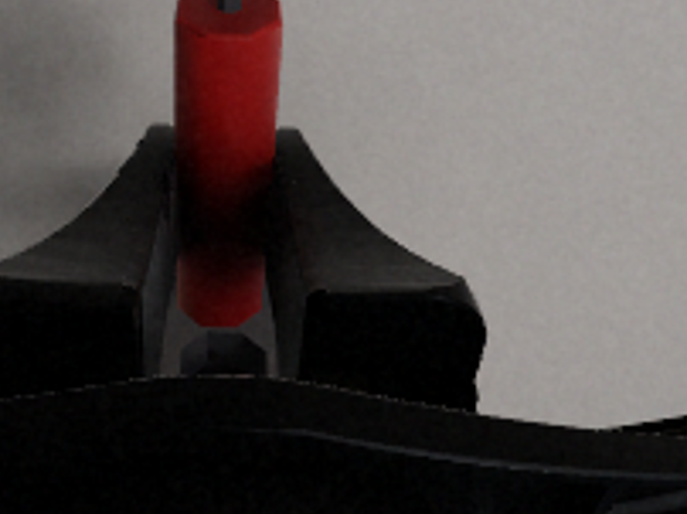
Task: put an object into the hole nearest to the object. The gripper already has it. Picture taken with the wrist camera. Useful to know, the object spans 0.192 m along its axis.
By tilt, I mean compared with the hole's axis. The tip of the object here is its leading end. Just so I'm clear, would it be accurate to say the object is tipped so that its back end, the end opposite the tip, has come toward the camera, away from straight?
Yes

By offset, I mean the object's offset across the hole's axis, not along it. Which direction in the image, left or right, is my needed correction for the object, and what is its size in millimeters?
Right, 2.0 mm

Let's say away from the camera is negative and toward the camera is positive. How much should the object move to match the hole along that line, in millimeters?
+2.5 mm

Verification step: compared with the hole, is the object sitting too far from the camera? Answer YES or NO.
YES

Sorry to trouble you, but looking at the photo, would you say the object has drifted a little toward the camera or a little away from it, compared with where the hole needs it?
away
